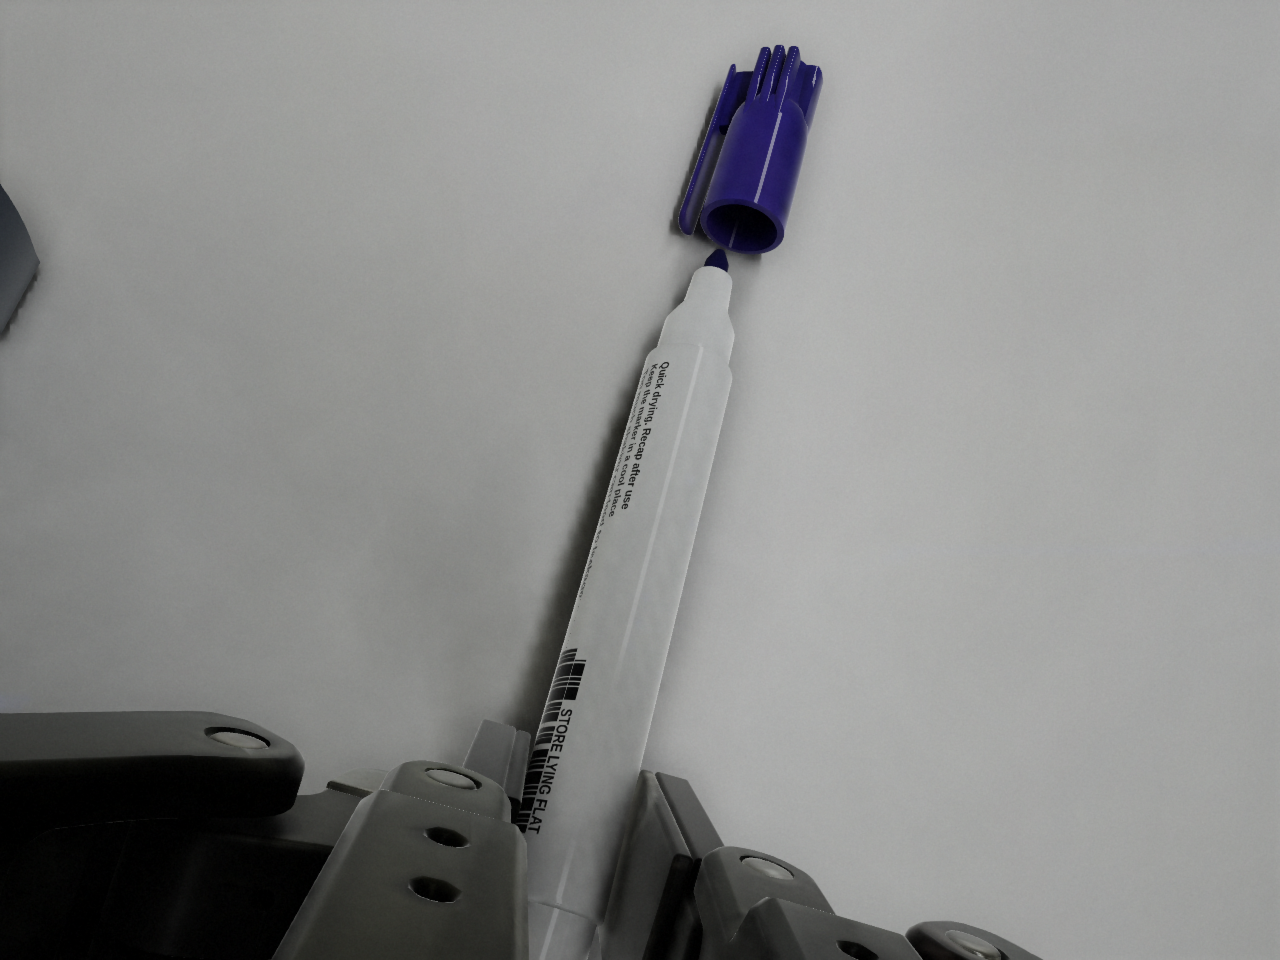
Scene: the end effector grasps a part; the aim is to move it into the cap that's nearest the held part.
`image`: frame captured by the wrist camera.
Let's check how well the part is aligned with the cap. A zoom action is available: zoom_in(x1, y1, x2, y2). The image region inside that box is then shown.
zoom_in(590, 150, 820, 380)
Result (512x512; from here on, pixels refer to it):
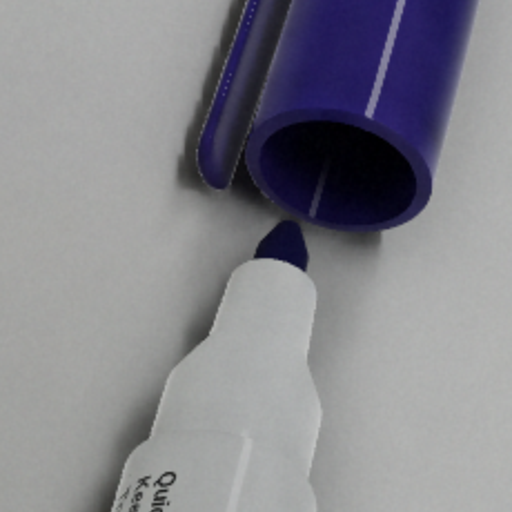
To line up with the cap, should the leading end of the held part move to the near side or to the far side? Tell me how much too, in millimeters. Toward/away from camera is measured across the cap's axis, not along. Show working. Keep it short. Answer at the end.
Leading end at (290, 224), cap at (337, 174)
Gap along the axis ≈ 4.1 mm
Pushed straight in, it lands at (302, 184)
Its miss has a component of 18.9 px to the far side
Scale that way ≈ 7.44 px/mm
Offset = 18.9 / 7.44 = 2.5 mm
Final answer: 2.5 mm to the near side
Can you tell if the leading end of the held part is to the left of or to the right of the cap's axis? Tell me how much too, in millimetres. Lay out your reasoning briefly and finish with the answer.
Leading end at (290, 224), cap at (337, 174)
Gap along the axis ≈ 4.1 mm
Pushed straight in, it lands at (302, 184)
Its miss has a component of 31.3 px left
Scale that way ≈ 12.13 px/mm
Offset = 31.3 / 12.13 = 2.6 mm
Final answer: 2.6 mm left
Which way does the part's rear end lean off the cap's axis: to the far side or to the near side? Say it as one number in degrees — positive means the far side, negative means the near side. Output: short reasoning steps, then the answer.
If it were straight, the part would be seen about 55° from end-on
It's seen about 46° from end-on
Its rear end leans 55 - 46 = 9° to the near side, so its leading end points to the far side
Final answer: -9
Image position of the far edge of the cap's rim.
(323, 220)
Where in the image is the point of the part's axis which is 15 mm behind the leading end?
(254, 360)
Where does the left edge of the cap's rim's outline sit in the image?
(259, 152)
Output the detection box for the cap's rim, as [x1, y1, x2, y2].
[259, 120, 416, 224]
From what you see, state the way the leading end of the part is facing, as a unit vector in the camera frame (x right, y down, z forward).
[0.23, -0.83, 0.50]
